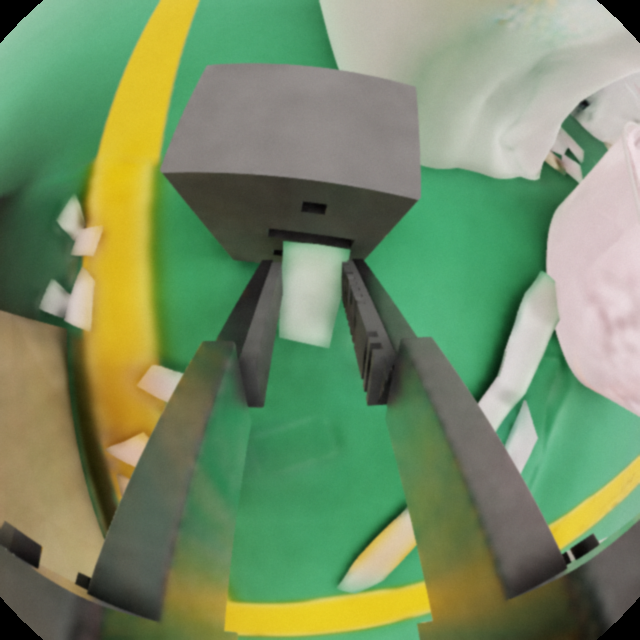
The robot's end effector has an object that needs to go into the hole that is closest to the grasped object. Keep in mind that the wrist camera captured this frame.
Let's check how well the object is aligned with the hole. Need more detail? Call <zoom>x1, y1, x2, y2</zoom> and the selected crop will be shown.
<zoom>230, 200, 400, 370</zoom>
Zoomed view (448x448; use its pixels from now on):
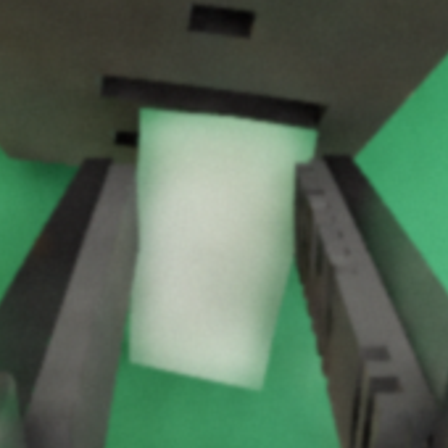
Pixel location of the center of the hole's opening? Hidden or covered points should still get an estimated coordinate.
(210, 99)
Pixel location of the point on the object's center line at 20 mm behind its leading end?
(207, 269)
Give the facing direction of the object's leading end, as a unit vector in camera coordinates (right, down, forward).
[0.14, -0.98, -0.15]
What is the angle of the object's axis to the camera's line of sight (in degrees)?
84
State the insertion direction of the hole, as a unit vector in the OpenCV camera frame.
[0.12, -0.99, 0.06]
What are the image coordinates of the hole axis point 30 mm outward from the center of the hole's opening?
(178, 342)
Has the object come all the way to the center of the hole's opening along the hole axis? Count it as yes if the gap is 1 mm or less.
Yes
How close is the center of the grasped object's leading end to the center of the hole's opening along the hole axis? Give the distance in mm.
0.4 mm
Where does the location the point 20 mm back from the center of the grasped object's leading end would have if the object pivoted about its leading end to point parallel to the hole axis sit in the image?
(210, 269)
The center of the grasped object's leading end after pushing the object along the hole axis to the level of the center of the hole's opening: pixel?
(230, 114)
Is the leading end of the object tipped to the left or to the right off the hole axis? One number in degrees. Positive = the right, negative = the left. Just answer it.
1
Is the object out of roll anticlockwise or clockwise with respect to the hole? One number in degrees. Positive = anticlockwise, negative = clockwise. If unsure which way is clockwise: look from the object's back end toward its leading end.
7
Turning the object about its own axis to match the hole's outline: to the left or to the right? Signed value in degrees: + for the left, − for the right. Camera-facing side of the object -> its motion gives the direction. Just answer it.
-7
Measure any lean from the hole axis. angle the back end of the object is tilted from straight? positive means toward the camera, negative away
-12°
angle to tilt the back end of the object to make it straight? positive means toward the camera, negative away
+12°
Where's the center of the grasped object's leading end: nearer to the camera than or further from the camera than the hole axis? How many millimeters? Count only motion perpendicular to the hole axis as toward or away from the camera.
4.8 mm further
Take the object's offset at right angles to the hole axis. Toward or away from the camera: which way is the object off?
Away from the camera
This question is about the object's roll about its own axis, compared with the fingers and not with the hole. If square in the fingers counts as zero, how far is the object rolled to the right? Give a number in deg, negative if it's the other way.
-7
